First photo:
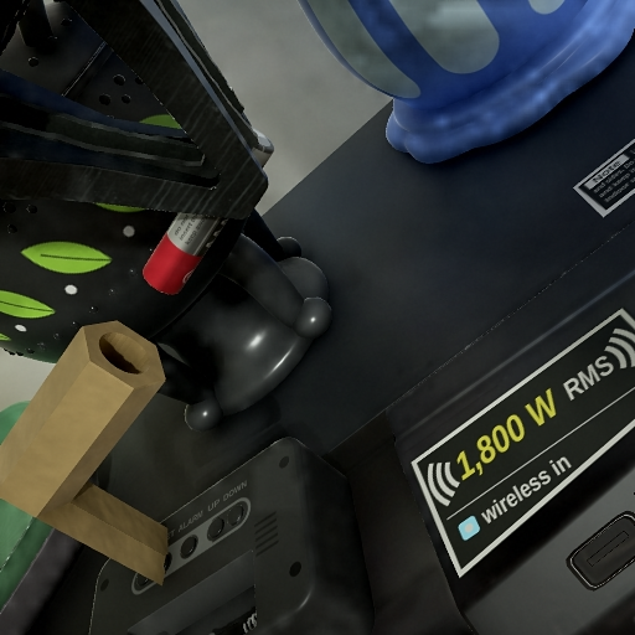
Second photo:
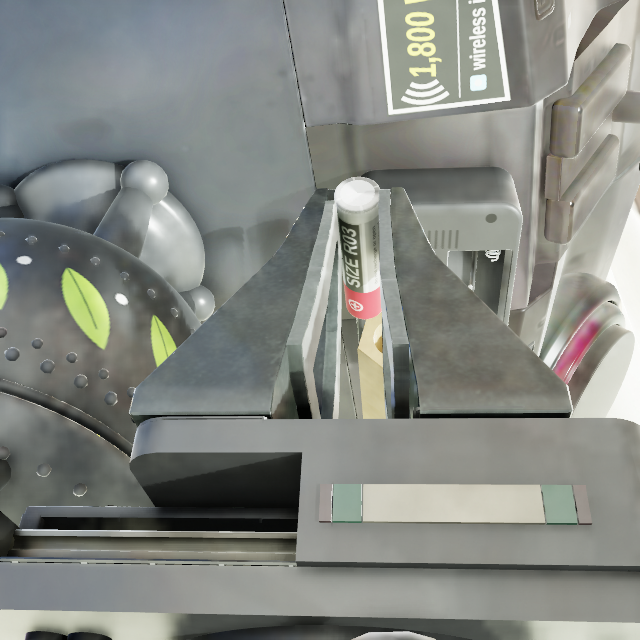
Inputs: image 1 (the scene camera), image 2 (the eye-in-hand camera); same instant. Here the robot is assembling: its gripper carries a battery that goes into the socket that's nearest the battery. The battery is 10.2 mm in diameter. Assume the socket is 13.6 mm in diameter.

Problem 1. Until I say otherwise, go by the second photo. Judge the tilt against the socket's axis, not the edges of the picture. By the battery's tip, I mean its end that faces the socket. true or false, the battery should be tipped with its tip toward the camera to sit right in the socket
true
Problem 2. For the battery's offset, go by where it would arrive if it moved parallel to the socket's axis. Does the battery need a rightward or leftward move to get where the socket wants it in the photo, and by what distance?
Rightward, 8.5 mm
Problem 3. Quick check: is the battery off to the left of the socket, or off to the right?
It's off to the left.
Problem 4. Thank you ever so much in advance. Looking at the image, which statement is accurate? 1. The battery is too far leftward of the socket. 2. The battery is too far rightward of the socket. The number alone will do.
1
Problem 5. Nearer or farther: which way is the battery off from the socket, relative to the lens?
Nearer
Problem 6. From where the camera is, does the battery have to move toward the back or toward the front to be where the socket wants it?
back
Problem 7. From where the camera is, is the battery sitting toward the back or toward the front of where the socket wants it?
front
